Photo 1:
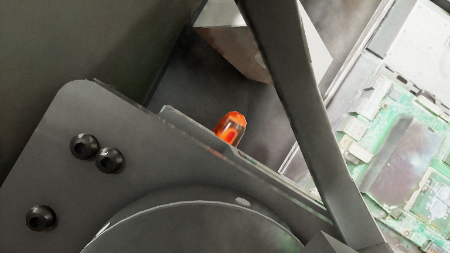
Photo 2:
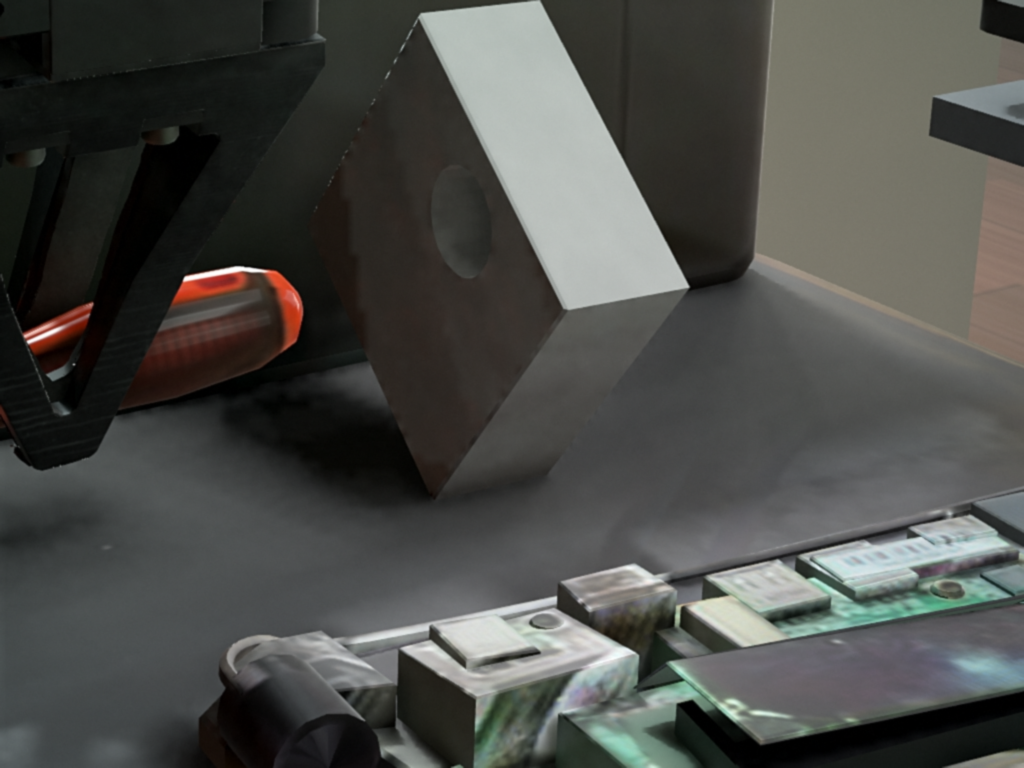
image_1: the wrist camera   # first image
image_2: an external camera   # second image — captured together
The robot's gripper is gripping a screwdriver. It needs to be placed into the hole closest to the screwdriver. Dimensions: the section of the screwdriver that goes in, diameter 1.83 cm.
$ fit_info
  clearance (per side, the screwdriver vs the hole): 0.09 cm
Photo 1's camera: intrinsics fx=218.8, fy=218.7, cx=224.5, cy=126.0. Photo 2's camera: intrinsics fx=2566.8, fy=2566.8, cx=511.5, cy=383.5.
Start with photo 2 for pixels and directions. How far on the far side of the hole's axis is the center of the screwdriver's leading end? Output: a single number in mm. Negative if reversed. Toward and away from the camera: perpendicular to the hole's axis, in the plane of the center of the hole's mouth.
3.1

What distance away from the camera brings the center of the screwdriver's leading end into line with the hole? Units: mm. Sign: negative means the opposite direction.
-3.1

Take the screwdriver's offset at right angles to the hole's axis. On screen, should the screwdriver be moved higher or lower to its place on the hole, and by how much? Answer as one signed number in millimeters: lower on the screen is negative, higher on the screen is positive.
+9.4 mm

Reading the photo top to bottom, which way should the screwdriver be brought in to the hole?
Toward the top

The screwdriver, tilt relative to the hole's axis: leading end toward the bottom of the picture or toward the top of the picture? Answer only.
Up

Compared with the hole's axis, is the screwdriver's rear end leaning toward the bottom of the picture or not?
Yes

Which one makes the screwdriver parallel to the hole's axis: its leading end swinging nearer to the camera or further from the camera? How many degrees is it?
3.2° further
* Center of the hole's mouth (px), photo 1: [269, 64]
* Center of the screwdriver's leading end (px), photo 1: [240, 113]
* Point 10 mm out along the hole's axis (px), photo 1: [260, 78]
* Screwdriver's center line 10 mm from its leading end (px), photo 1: [232, 126]
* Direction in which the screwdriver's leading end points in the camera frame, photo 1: [0.53, -0.84, -0.09]
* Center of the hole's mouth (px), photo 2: [460, 221]
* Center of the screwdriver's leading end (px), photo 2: [295, 304]
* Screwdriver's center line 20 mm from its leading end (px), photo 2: [189, 332]
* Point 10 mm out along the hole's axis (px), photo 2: [412, 229]
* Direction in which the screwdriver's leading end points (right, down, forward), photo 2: [0.85, -0.25, 0.46]
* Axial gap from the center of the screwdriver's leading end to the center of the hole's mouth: 33.4 mm
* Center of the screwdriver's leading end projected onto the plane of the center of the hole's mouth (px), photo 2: [460, 275]
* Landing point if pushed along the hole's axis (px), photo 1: [266, 69]
